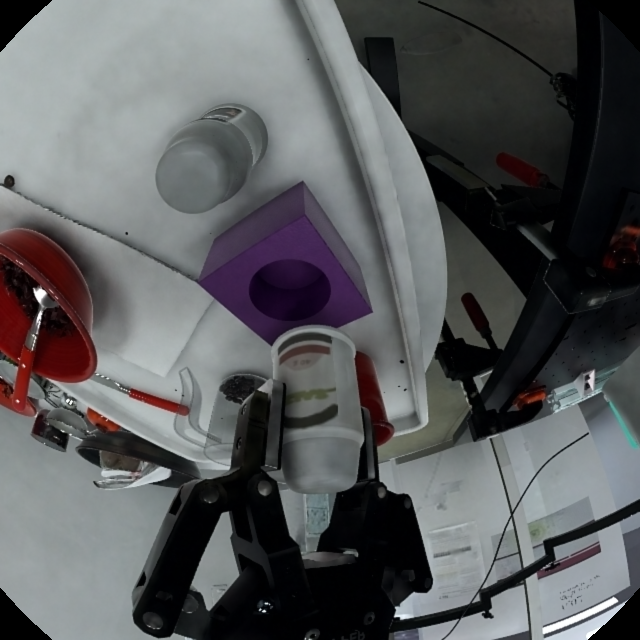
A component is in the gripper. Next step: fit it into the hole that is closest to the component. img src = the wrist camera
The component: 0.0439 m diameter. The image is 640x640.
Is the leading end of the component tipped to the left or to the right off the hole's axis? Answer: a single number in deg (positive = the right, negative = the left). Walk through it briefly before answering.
Leading end at (313, 352)
50 mm back along its center line: (318, 443)
If it were straight, that would be at (320, 443)
The difference has a component of 1.3 px to the left
At about 2.32 px/mm, that's 1.3 / 2.32 = 0.6 mm
Its rear end leans asin(0.6 / 50) = 1° that way, so its leading end points to the right
Final answer: 1

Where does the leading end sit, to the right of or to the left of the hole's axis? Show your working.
Leading end at (313, 352), hole at (289, 293)
Gap along the axis ≈ 27.9 mm
Pushed straight in, it lands at (310, 313)
Its miss has a component of 20.3 px to the right
Scale that way ≈ 1.76 px/mm
Offset = 20.3 / 1.76 = 11.5 mm
Final answer: Right

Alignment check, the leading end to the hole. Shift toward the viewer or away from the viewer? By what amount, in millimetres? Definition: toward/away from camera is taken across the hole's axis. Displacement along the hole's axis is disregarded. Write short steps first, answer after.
Leading end at (313, 352), hole at (289, 293)
Gap along the axis ≈ 27.9 mm
Pushed straight in, it lands at (310, 313)
Its miss has a component of 21.5 px away from the viewer
Scale that way ≈ 1.27 px/mm
Offset = 21.5 / 1.27 = 16.9 mm
Final answer: Toward, 16.9 mm

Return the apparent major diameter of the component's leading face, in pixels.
83 px

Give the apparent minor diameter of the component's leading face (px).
51 px

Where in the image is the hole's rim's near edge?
(287, 259)

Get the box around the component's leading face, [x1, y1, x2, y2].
[271, 323, 354, 374]

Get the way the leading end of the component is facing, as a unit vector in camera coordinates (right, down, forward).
[-0.06, -0.72, 0.69]

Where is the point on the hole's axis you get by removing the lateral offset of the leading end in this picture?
(289, 331)
